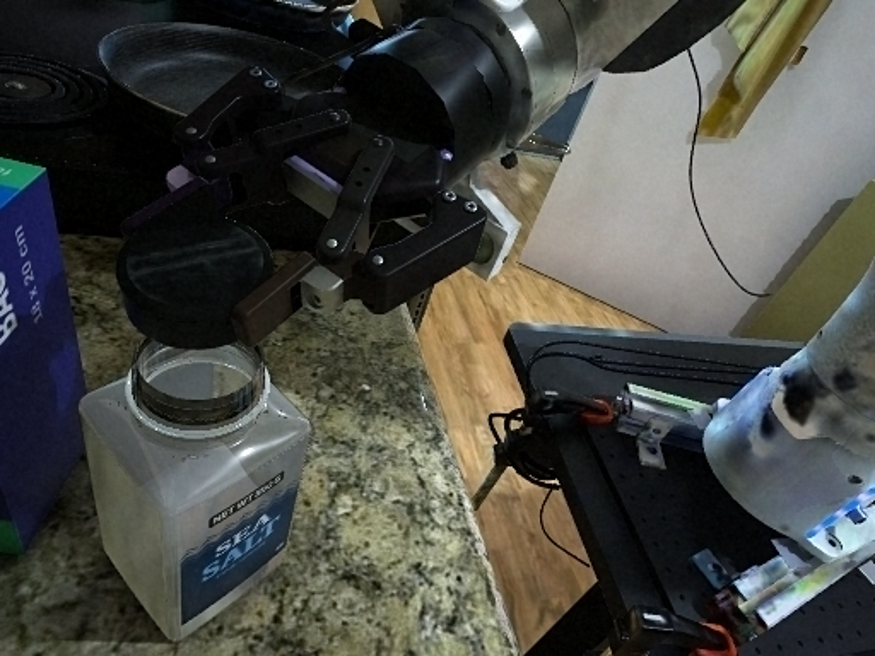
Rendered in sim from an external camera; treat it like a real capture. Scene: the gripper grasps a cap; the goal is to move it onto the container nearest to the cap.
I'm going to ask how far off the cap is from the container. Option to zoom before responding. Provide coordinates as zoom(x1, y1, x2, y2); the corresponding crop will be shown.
zoom(60, 190, 330, 460)
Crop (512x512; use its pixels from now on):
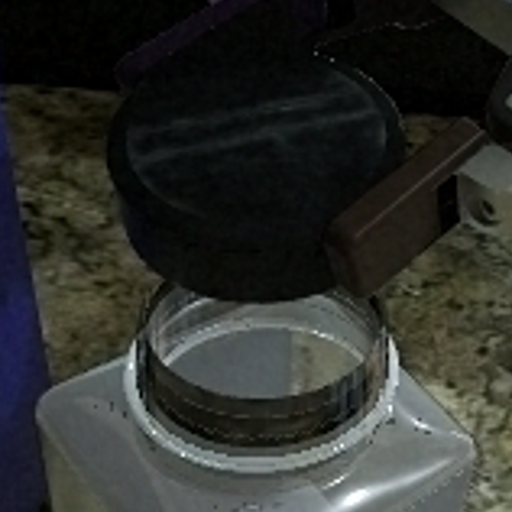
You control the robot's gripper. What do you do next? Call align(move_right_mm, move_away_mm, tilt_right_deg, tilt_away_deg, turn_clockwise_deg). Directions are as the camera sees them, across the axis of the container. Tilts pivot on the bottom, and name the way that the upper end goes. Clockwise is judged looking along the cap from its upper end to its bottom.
align(-0.1, -13.9, 6, 8, 0)
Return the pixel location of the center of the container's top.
(268, 315)
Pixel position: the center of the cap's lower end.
(270, 201)
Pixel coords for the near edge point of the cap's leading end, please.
(270, 306)
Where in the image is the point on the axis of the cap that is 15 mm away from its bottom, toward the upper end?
(263, 150)
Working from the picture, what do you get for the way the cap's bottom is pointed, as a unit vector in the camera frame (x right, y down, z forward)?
[-0.21, 0.63, 0.75]
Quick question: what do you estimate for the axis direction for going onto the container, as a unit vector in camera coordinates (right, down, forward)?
[-0.27, 0.73, 0.62]
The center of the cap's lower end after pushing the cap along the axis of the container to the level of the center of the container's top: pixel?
(269, 270)
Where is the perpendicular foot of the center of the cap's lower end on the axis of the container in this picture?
(269, 246)
